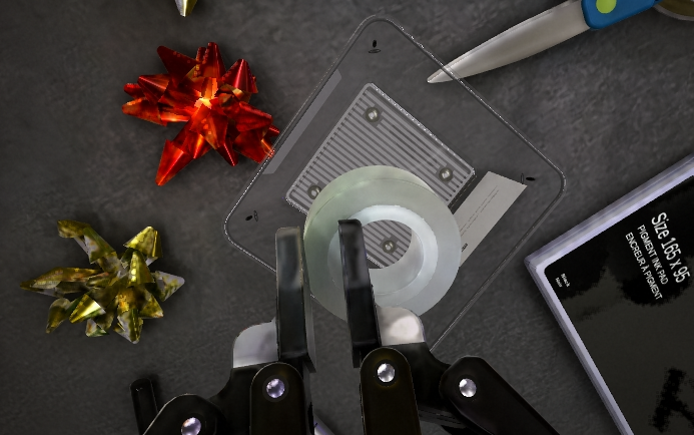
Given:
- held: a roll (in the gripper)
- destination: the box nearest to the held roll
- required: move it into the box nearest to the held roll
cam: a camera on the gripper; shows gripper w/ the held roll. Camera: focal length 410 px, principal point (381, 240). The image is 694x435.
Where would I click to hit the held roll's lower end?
(376, 236)

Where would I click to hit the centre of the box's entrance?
(399, 206)

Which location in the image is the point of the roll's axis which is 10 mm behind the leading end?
(379, 247)

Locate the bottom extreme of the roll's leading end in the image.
(375, 298)

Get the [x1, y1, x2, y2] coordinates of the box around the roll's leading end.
[304, 165, 445, 299]

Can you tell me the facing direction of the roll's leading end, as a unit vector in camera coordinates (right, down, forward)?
[-0.13, -0.38, 0.92]

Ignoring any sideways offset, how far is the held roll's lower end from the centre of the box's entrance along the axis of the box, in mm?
Unclear from nearly end-on: about 0 to 11 mm. A side view would settle it.

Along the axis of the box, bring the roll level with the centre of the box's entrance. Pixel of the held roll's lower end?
(375, 233)

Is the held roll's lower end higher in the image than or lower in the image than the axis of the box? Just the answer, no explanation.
lower

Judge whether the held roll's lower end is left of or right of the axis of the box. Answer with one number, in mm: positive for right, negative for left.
-9.3

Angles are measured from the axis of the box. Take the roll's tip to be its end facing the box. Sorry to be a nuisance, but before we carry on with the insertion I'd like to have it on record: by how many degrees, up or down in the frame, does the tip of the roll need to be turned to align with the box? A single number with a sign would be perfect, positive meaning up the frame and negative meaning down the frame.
-7.8°
